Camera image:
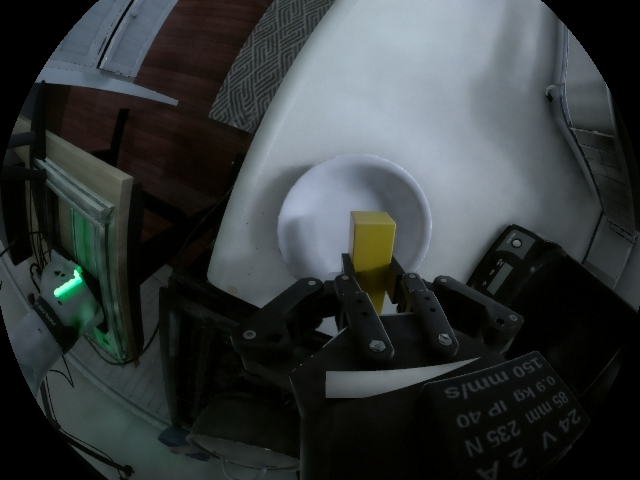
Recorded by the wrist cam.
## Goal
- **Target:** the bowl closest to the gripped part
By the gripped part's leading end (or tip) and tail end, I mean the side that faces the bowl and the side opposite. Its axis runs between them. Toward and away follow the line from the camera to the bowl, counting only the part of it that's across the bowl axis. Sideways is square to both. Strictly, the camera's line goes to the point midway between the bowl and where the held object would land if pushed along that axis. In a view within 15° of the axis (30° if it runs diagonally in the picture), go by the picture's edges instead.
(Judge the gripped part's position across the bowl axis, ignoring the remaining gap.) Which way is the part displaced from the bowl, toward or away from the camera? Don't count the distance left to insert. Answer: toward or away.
away
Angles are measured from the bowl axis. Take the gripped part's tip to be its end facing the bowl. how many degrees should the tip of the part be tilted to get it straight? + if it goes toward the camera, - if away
-3°
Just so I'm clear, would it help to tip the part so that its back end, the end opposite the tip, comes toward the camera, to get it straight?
Yes
